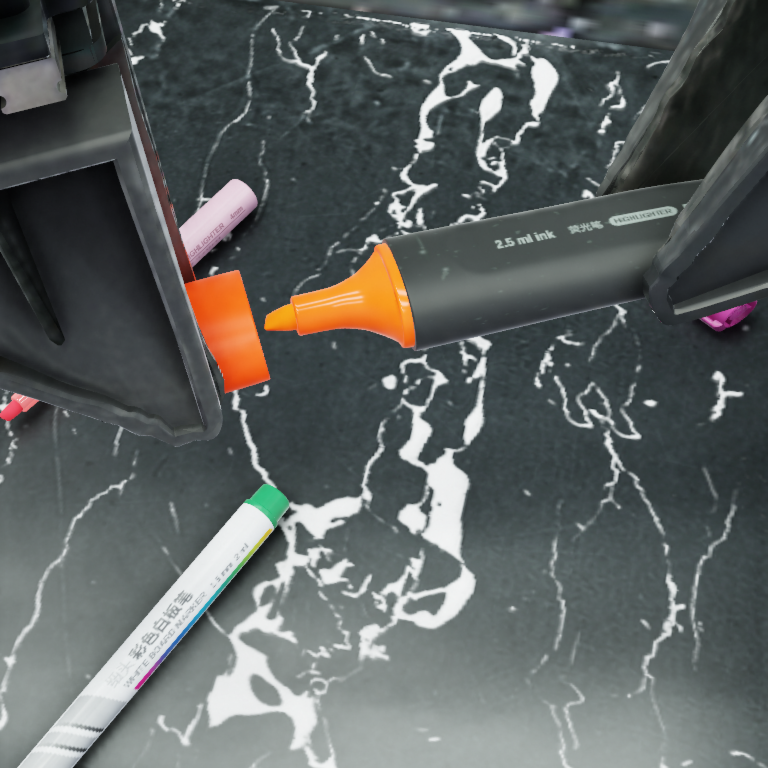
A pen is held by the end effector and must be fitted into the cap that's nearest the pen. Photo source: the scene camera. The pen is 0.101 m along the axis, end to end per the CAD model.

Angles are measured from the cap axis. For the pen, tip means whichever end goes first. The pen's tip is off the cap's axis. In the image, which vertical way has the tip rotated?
Up

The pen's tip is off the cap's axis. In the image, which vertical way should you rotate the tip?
Down

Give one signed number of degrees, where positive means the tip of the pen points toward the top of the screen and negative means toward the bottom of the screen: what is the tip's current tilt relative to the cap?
3.4
